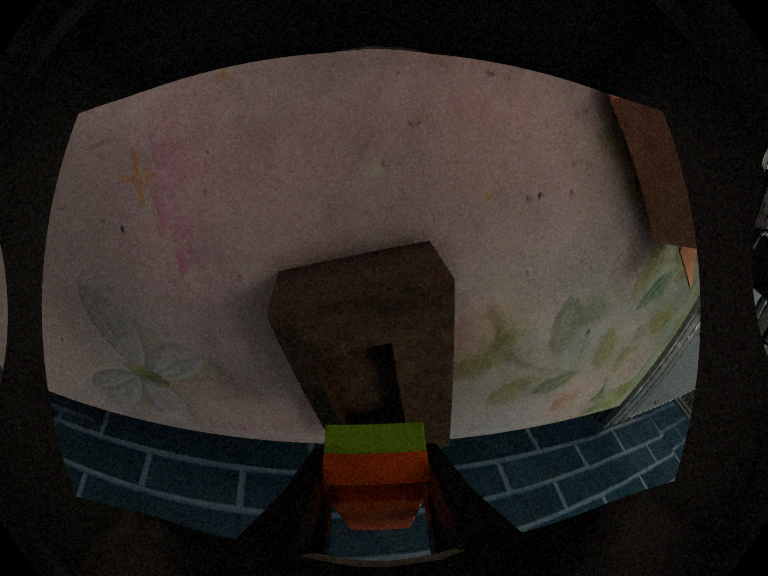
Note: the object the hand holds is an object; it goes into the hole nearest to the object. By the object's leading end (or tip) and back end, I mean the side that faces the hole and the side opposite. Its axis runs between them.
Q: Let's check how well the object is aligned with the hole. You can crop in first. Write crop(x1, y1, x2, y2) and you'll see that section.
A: crop(200, 260, 510, 570)
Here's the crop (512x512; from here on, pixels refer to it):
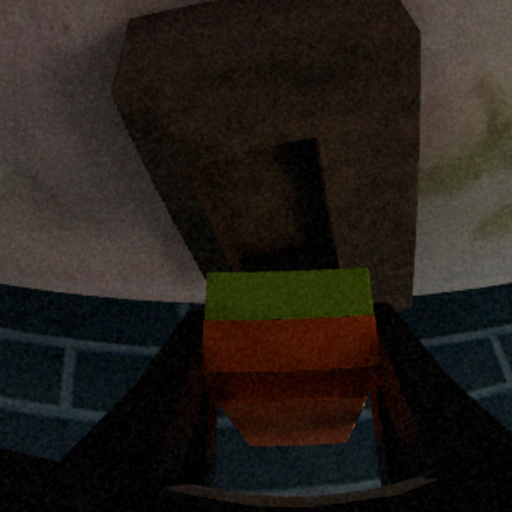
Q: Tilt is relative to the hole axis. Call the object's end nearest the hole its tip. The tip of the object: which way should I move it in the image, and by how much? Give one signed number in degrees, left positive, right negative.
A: 7°
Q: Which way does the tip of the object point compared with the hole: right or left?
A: Right
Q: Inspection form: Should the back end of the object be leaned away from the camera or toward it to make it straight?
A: The back end should be leaned 4° toward the camera.
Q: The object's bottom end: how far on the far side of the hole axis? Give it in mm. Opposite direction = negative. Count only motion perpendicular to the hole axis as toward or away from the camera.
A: 1.6
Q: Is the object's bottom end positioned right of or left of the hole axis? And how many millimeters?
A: 0.5 mm right
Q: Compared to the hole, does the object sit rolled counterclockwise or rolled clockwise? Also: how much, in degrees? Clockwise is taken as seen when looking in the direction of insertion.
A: 7° clockwise
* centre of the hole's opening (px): x=274, y=229
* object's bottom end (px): x=291, y=329
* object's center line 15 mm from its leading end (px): x=294, y=388
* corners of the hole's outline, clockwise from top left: x=183, y=162, x=317, y=136, x=340, y=274, x=243, y=293
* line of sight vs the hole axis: 54°
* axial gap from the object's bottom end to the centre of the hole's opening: 29.7 mm
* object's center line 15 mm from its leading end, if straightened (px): x=301, y=386
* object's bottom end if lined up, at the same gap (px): x=289, y=327
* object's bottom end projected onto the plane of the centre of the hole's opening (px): x=276, y=232
